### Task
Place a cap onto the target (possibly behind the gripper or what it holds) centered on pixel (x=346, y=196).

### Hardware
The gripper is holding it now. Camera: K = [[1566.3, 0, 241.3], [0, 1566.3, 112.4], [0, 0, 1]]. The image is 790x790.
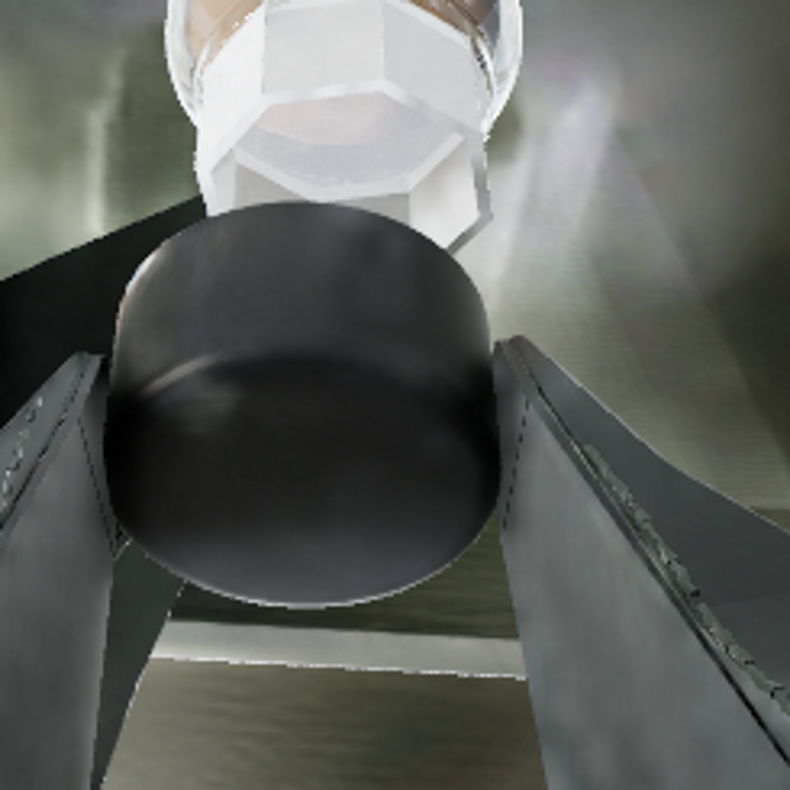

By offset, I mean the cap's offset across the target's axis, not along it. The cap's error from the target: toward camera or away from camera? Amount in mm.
Away from camera, 6.7 mm.
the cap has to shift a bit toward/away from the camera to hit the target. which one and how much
toward, 6.7 mm
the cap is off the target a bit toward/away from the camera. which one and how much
away, 6.7 mm
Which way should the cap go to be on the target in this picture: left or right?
right
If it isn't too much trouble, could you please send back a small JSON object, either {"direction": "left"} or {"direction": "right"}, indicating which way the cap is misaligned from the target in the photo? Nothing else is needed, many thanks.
{"direction": "left"}
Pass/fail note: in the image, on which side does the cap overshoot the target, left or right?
Left
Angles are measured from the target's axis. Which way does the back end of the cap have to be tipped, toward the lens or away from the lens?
Away from the lens
